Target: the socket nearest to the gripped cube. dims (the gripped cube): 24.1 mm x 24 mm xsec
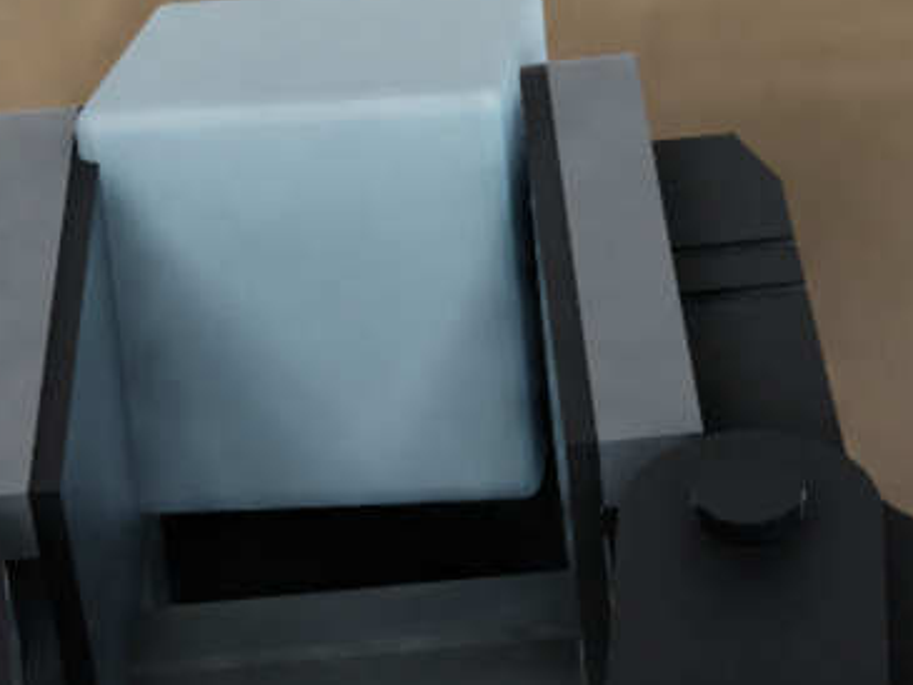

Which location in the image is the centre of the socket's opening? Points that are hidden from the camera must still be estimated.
(361, 496)
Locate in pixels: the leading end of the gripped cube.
(358, 431)
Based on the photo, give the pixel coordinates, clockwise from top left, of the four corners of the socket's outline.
(152, 434), (571, 395), (599, 567), (122, 610)
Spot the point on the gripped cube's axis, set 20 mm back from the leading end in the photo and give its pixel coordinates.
(323, 109)
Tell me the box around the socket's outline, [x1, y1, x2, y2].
[122, 395, 599, 610]
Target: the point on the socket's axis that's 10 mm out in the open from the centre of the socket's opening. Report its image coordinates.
(344, 335)
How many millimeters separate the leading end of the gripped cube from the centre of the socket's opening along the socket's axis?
2.8 mm
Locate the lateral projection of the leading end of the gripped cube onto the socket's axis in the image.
(356, 452)
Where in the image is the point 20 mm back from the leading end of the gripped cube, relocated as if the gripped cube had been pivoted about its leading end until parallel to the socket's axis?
(324, 108)
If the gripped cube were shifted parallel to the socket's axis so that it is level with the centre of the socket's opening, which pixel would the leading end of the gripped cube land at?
(363, 474)
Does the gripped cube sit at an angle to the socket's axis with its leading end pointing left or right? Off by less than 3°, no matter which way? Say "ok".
ok
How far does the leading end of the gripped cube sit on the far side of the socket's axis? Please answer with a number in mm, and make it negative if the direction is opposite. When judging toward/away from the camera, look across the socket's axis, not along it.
+3.3
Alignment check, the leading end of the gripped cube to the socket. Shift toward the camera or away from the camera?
Toward
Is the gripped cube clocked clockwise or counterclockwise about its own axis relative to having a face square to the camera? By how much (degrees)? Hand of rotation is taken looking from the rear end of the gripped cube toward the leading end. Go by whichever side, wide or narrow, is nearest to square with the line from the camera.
Clockwise, 10°
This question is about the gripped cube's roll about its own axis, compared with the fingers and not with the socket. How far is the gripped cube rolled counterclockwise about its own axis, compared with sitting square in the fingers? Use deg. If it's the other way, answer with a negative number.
-7
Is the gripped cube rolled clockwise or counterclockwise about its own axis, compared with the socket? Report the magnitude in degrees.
Clockwise, 8°
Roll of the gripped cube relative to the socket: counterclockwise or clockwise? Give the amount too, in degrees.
Clockwise, 8°
